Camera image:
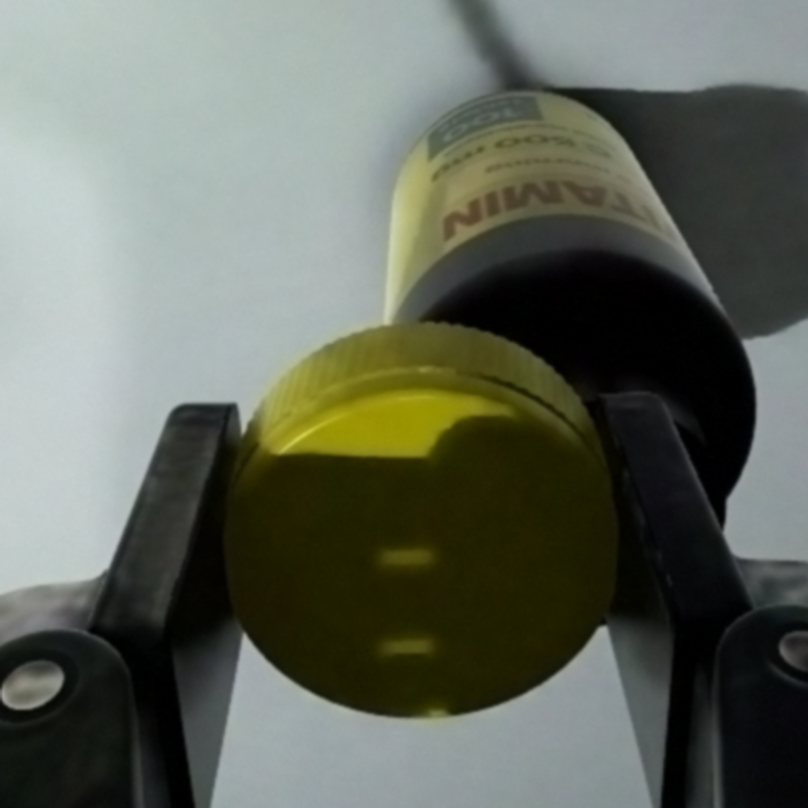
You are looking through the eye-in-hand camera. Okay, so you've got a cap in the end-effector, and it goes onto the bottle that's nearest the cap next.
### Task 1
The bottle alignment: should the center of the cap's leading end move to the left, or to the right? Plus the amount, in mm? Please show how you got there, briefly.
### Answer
Leading end at (421, 487), bottle at (589, 520)
Gap along the axis ≈ 5.5 mm
Pushed straight on, it lands at (421, 459)
Its miss has a component of 159.8 px to the left
Scale that way ≈ 8.69 px/mm
Offset = 159.8 / 8.69 = 18.4 mm
=> right, 18.4 mm

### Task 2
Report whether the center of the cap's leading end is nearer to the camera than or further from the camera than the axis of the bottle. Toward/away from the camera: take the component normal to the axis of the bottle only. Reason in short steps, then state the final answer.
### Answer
Leading end at (421, 487), bottle at (589, 520)
Gap along the axis ≈ 5.5 mm
Pushed straight on, it lands at (421, 459)
Its miss has a component of 79.8 px nearer to the camera
Scale that way ≈ 7.26 px/mm
Offset = 79.8 / 7.26 = 11.0 mm
=> nearer

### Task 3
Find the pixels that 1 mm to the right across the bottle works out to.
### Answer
8.6

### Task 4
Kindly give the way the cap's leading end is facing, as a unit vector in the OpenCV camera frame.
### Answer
[-0.04, -0.40, 0.92]
